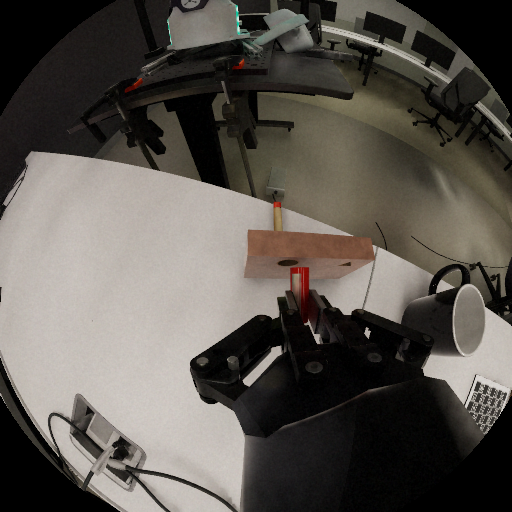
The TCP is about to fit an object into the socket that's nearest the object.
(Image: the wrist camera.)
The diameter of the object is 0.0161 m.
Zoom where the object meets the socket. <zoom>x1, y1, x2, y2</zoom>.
<zoom>250, 230, 350, 330</zoom>
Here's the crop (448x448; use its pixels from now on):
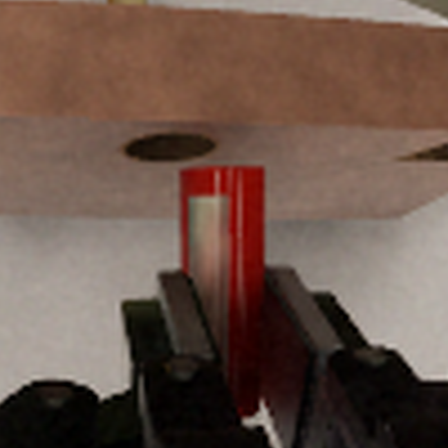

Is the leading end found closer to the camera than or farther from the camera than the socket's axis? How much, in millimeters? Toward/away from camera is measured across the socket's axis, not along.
Can't tell exactly from this view: probably between 11.0 mm closer and 2.0 mm farther. A closer look or another angle would help.

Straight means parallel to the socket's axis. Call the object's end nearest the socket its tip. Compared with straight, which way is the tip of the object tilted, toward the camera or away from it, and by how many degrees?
Toward the camera, 15°

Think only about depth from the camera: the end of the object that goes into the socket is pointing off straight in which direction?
Toward the camera

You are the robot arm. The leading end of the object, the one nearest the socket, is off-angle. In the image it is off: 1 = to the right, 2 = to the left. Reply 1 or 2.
1

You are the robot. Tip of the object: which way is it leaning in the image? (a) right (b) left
a
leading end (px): (221, 167)
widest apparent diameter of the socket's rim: 90 px
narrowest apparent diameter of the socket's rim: 27 px
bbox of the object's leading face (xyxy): [178, 166, 264, 168]
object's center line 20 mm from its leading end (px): (222, 275)
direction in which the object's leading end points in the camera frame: [-0.01, -1.00, 0.08]
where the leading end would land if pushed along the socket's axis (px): (219, 131)
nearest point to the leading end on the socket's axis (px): (171, 183)
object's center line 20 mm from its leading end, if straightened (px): (227, 274)
